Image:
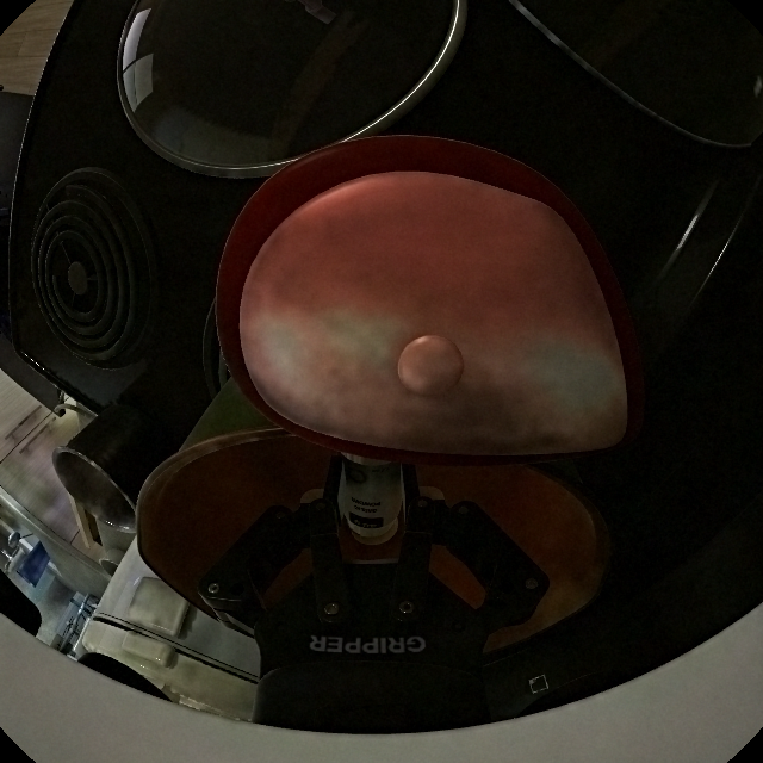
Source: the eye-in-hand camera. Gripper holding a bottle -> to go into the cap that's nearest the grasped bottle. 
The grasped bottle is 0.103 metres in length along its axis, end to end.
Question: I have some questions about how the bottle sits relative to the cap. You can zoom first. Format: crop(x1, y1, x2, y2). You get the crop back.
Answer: crop(270, 420, 420, 570)
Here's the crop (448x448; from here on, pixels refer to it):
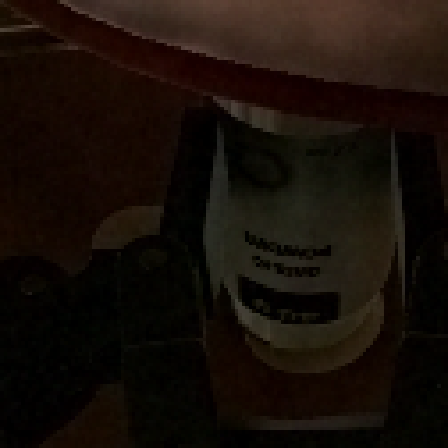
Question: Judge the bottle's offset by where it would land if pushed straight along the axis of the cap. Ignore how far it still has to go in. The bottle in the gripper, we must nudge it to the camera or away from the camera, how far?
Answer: Away from the camera, 5 mm.
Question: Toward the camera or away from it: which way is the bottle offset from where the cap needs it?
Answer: Toward
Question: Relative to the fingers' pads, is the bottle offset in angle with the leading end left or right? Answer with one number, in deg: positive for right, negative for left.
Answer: -3
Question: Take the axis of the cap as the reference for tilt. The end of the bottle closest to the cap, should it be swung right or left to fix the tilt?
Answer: It should be swung right.
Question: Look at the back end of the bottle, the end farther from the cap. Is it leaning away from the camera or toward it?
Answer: Toward it
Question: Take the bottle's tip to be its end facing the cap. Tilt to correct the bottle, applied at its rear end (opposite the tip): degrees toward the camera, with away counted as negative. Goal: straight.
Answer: -11°
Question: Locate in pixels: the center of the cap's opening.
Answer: [305, 289]
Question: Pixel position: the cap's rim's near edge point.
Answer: [321, 345]
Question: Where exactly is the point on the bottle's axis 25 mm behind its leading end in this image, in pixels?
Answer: [303, 238]
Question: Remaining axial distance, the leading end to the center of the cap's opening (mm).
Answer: 7 mm
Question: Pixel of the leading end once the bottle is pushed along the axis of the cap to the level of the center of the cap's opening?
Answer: [307, 304]
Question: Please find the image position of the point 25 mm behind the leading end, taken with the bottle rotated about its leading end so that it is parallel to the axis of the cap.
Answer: [285, 226]
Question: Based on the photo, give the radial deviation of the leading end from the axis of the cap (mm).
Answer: 5
